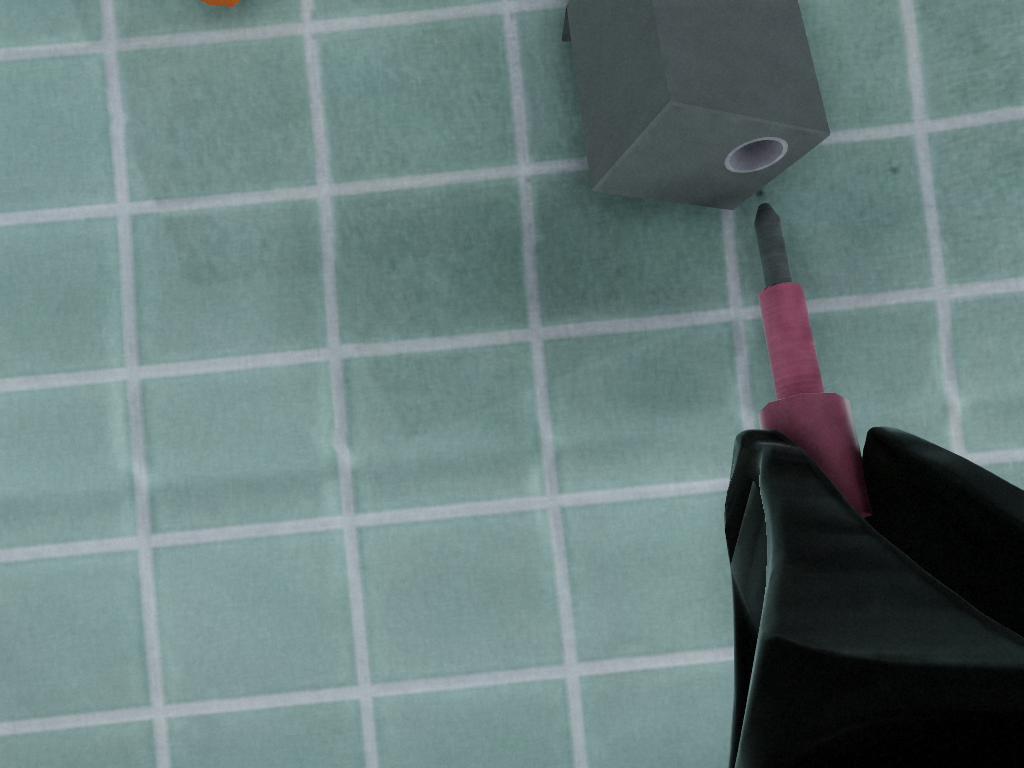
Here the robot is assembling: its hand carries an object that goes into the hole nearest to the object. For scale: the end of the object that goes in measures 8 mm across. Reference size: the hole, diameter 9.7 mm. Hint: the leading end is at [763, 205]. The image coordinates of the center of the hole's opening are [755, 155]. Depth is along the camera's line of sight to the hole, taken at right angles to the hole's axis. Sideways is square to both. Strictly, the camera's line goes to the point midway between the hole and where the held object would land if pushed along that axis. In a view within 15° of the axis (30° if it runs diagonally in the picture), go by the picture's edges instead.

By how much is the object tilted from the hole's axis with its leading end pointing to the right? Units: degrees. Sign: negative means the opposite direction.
0.7

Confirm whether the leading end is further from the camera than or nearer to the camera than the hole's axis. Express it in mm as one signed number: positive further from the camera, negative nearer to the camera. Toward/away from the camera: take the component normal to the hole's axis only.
10.0

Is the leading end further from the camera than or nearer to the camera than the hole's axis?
Further

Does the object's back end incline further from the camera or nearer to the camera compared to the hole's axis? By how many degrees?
Nearer, 6.4°

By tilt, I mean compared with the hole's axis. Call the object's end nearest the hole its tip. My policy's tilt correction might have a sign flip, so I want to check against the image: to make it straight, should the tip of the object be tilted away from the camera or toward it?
The tip should be tilted toward the camera.
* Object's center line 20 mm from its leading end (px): [780, 294]
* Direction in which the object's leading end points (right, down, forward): [-0.03, -0.94, 0.35]
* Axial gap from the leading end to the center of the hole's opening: 5.4 mm
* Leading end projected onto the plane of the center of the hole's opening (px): [758, 180]
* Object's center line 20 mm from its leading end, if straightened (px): [783, 298]
